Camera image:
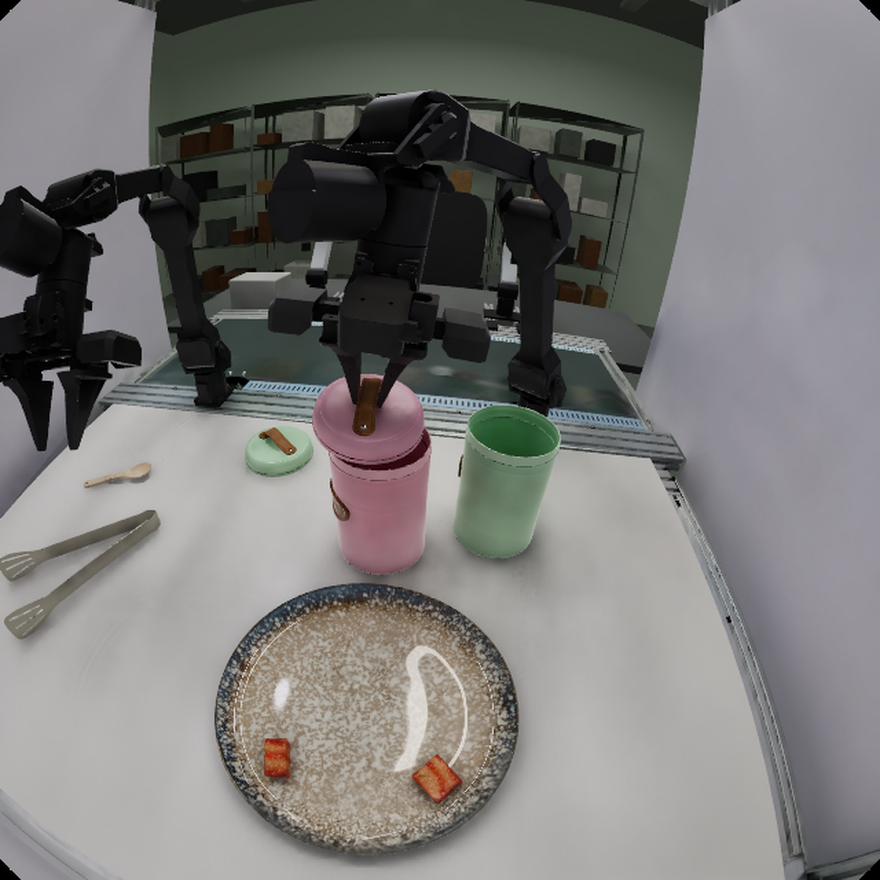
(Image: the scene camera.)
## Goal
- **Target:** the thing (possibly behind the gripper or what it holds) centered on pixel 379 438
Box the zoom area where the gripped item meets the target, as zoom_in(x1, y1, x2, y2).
zoom_in(280, 350, 470, 540)
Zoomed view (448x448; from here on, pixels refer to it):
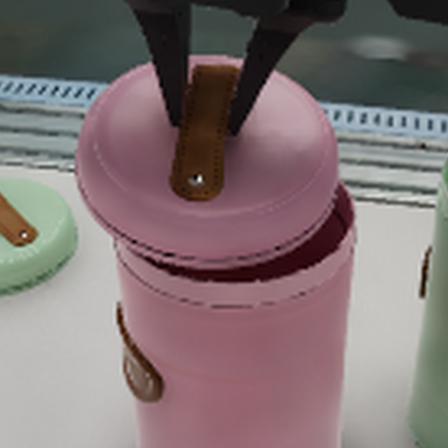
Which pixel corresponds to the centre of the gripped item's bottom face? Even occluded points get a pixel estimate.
(207, 167)
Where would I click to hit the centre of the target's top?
(234, 206)
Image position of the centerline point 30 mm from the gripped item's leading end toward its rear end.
(212, 114)
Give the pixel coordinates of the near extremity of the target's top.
(237, 285)
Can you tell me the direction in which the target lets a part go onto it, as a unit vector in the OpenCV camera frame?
[-0.08, 0.81, 0.58]
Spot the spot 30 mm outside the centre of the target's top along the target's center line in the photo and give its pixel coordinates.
(234, 146)
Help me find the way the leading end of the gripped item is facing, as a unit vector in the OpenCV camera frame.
[-0.18, 0.68, 0.71]
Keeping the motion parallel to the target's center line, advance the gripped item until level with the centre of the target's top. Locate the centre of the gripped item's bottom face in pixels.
(207, 195)
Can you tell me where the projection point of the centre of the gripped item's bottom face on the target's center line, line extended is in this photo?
(234, 177)
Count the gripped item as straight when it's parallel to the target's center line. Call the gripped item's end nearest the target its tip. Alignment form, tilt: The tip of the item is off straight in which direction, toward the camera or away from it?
The tip is off straight by 11° away from the camera.
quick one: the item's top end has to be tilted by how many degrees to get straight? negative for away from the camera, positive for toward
-11°
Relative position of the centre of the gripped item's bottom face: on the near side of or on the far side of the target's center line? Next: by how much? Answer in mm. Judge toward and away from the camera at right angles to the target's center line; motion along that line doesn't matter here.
Hard to tell from this view: somewhere between 3 mm to the far side and 14 mm to the far side. A closer look or another angle would help.
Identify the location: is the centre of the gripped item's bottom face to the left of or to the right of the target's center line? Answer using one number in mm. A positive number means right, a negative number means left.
-11
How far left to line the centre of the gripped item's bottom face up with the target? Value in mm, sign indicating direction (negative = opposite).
-11
